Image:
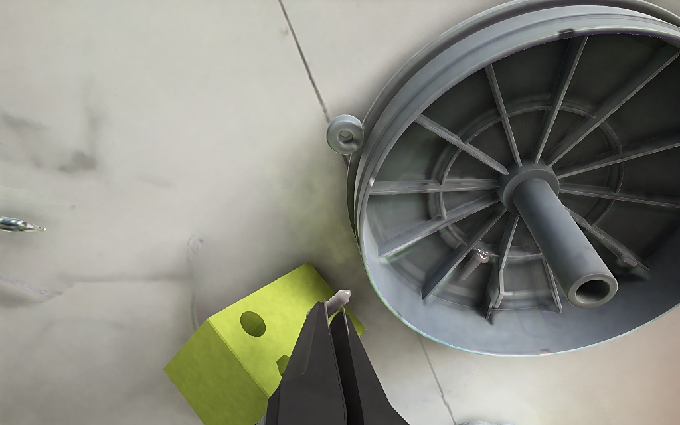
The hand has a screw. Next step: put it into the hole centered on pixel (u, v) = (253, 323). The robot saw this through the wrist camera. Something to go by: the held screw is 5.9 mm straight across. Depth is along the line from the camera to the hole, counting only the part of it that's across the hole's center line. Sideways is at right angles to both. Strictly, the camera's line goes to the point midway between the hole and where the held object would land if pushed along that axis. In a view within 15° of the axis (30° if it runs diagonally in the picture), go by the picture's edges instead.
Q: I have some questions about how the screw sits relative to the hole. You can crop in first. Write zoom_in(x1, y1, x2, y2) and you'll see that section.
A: zoom_in(170, 185, 410, 425)
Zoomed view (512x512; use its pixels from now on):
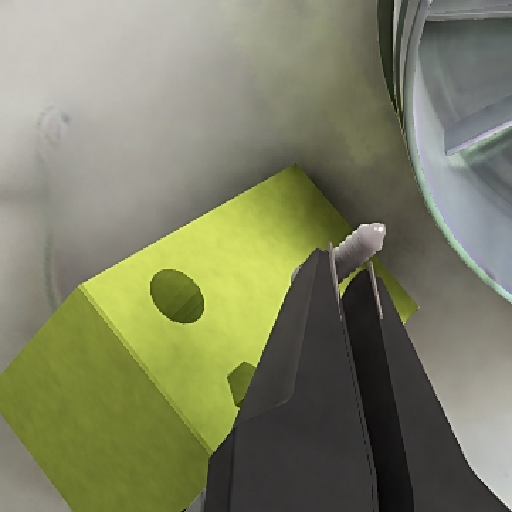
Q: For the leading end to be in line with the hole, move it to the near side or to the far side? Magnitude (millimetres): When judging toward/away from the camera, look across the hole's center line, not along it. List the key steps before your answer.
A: Leading end at (307, 292), hole at (177, 296)
Gap along the axis ≈ 22.4 mm
Pushed straight in, it lands at (205, 387)
Its miss has a component of 42.1 px to the near side
Scale that way ≈ 5.65 px/mm
Offset = 42.1 / 5.65 = 7.5 mm
=> far side, 7.5 mm
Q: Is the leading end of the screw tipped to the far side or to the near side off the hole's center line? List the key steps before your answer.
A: Leading end at (307, 292)
10 mm back along its center line: (356, 249)
If it were straight, that would be at (358, 245)
The difference has a component of 3.8 px to the near side
At about 5.17 px/mm, that's 3.8 / 5.17 = 0.7 mm
Its back end leans asin(0.7 / 10) = 4° that way, so its leading end points to the far side
=> far side
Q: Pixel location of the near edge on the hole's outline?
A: (159, 311)
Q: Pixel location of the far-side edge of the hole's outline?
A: (194, 281)
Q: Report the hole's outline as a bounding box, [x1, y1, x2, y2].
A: [149, 269, 204, 324]
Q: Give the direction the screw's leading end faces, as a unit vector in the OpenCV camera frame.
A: [-0.59, 0.61, 0.53]
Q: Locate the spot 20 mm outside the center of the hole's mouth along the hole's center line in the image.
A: (259, 210)
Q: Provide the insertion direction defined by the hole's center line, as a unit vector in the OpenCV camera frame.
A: [-0.61, 0.65, 0.46]
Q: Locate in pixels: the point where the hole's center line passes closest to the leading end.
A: (270, 199)
